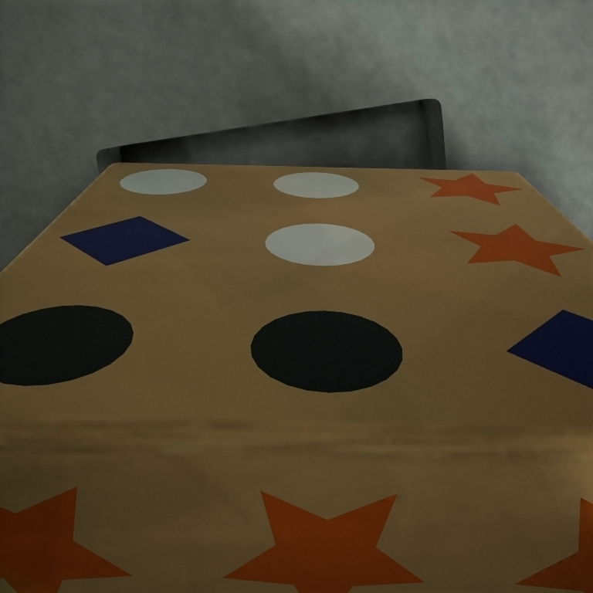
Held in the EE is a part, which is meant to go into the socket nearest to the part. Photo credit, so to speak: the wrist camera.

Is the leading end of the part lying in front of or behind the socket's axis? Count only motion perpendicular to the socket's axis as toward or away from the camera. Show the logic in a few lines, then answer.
Leading end at (308, 340), socket at (291, 289)
Gap along the axis ≈ 18.0 mm
Pushed straight in, it lands at (306, 304)
Its miss has a component of 14.9 px away from the viewer
Scale that way ≈ 5.04 px/mm
Offset = 14.9 / 5.04 = 3.0 mm
Answer: behind

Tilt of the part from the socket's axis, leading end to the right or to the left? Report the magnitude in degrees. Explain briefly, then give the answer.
Leading end at (308, 340)
30 mm back along its center line: (310, 472)
If it were straight, that would be at (315, 438)
The difference has a component of 4.9 px to the left
At about 8.55 px/mm, that's 4.9 / 8.55 = 0.6 mm
Its back end leans asin(0.6 / 30) = 1° that way, so its leading end points to the right
Answer: right, 1°

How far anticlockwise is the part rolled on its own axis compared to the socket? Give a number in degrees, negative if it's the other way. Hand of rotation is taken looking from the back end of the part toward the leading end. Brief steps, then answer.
Across its leading end, its midline runs from (130, 336) to (487, 344)
Matched to the socket, that would run from (135, 361) to (489, 318)
So it's rolled about 10° clockwise
Answer: -10

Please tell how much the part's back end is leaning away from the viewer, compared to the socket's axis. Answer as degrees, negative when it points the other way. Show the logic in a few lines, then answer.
If it were straight, the part would be seen about 22° from end-on
It's seen about 32° from end-on
Its back end leans 32 - 22 = 10° away from the viewer, so its leading end points toward the viewer
Answer: 10

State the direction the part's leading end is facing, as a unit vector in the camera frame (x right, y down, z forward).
[0.01, -0.46, 0.89]
